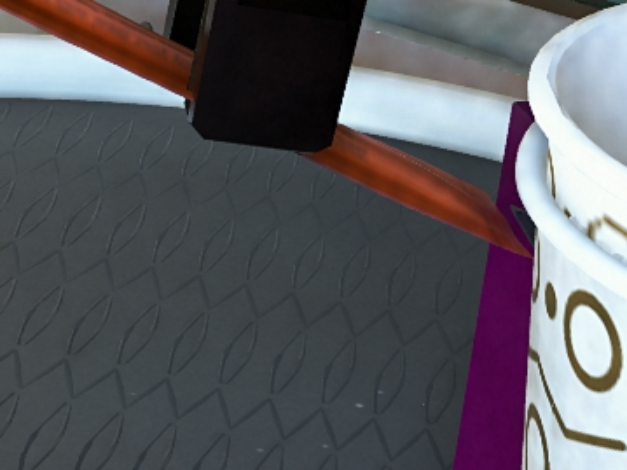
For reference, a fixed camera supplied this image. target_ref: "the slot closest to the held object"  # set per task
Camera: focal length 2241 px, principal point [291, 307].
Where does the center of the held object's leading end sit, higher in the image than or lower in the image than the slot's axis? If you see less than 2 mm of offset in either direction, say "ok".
higher
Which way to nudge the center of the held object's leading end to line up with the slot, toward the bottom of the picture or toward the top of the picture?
down
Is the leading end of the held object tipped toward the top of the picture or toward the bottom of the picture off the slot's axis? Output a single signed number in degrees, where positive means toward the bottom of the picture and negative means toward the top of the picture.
25
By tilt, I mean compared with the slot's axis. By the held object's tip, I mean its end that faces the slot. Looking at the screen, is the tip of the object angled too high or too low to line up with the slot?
Too low
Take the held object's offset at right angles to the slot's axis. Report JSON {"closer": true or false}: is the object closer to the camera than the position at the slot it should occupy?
{"closer": false}
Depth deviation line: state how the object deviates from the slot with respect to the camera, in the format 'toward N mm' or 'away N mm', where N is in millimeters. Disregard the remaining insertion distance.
away 5 mm
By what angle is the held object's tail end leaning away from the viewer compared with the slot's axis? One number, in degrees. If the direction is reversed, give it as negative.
-6
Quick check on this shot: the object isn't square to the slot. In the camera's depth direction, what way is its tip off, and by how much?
Away from the camera, 6°
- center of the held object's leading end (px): [508, 225]
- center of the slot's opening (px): [549, 245]
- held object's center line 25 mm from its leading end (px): [377, 161]
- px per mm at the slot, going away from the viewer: 2.6
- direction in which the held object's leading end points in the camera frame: [0.84, 0.38, 0.38]
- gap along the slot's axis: 5 mm
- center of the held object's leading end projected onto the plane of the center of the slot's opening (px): [537, 224]
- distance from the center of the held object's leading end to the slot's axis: 6 mm
